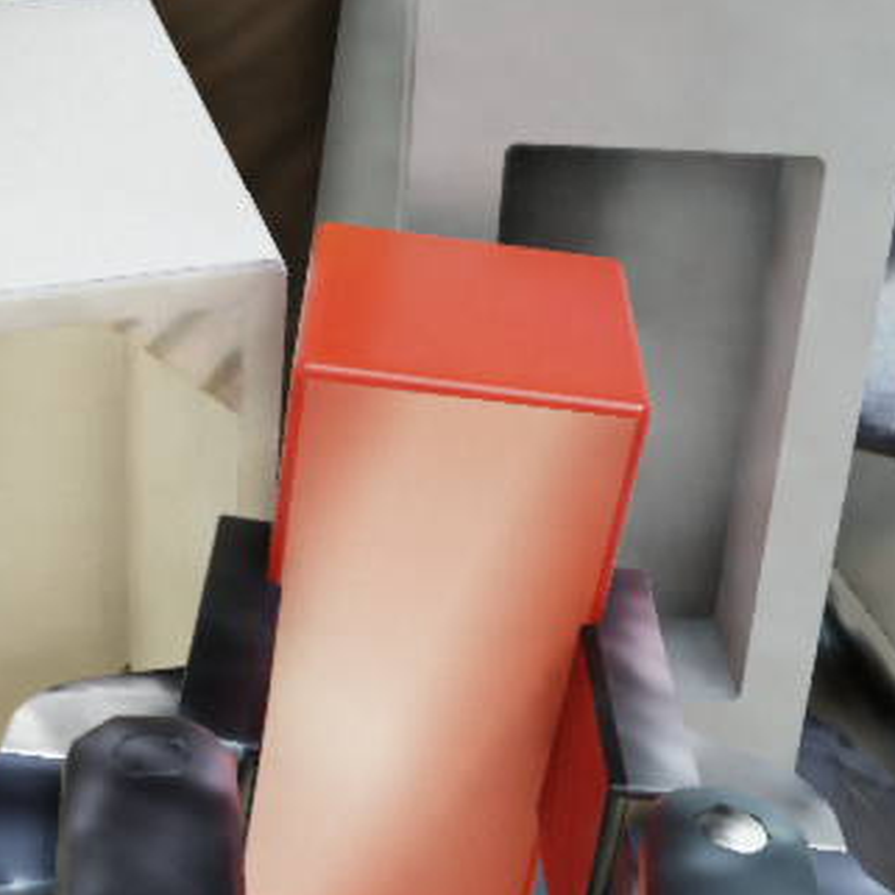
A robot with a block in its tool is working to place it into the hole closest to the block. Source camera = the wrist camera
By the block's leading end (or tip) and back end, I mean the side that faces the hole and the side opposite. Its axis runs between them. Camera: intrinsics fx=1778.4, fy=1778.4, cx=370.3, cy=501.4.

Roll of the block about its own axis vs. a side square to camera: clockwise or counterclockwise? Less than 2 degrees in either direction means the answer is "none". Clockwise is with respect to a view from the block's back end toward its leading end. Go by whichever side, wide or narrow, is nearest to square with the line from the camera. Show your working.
Across its leading end, its midline runs from (282, 486) to (563, 521)
Square to the camera, that would run from (281, 504) to (566, 503)
So it's rolled about 9° clockwise
So: clockwise

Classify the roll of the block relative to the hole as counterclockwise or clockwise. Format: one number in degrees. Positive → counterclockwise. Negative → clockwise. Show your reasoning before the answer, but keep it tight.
Across its leading end, its midline runs from (282, 486) to (563, 521)
Matched to the hole, that would run from (281, 496) to (565, 510)
So it's rolled about 5° clockwise
So: -5

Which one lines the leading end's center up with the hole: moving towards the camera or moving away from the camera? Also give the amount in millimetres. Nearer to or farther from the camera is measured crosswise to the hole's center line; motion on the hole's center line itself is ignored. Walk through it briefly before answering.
Leading end at (423, 503), hole at (631, 443)
Gap along the axis ≈ 3.2 mm
Pushed straight in, it lands at (423, 489)
Its miss has a component of 16.1 px away from the camera
Scale that way ≈ 8.74 px/mm
Offset = 16.1 / 8.74 = 1.8 mm
So: towards, 1.8 mm

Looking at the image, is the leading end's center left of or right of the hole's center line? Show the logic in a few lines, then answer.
Leading end at (423, 503), hole at (631, 443)
Gap along the axis ≈ 3.2 mm
Pushed straight in, it lands at (423, 489)
Its miss has a component of 212.5 px left
Scale that way ≈ 9.72 px/mm
Offset = 212.5 / 9.72 = 21.9 mm
So: left

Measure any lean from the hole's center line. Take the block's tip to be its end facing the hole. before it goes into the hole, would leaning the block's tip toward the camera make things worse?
yes

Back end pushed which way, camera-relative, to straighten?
Toward the camera.
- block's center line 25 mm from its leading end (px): (424, 650)
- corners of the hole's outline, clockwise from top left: (505, 140), (828, 156), (739, 703), (461, 689)
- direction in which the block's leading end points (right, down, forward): [0.02, -0.53, 0.85]
